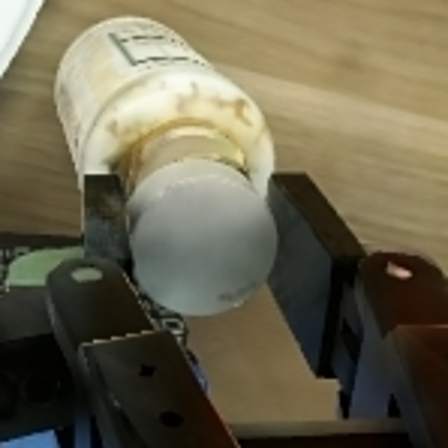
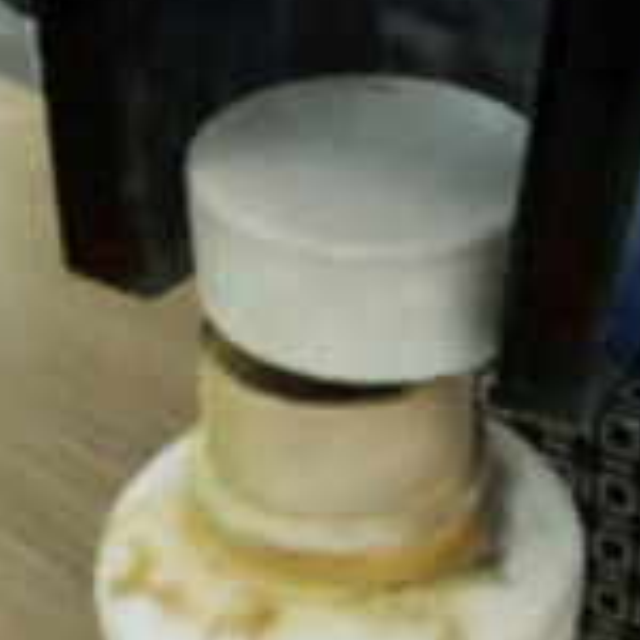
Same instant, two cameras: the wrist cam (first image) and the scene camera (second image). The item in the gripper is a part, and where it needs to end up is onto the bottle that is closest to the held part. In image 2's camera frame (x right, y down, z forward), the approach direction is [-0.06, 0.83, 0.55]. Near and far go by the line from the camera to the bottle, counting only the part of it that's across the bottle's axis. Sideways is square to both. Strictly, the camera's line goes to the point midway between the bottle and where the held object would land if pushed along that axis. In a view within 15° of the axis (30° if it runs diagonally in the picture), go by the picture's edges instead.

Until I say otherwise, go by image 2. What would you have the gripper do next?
Tilt the part's back end 5 degrees further from the camera, pivoting on its leading end. Shift the part 3.6 mm to the left and 1.2 mm nearer to the camera. Then slide it straight on.
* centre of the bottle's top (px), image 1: (201, 205)
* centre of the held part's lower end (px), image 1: (192, 228)
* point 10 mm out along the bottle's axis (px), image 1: (214, 226)
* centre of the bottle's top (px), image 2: (335, 333)
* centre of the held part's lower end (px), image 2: (379, 277)
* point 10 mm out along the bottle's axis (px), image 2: (329, 219)
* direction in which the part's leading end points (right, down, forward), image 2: [-0.09, 0.78, 0.62]
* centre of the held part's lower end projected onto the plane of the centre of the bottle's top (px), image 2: (381, 324)
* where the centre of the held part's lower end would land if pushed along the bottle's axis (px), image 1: (187, 219)

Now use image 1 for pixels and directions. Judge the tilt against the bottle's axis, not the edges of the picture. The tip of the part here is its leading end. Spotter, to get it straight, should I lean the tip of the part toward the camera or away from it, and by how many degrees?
Toward the camera, 5°

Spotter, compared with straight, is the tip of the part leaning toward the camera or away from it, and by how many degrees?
Away from the camera, 5°

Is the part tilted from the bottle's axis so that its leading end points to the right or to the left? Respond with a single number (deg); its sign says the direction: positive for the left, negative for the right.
0
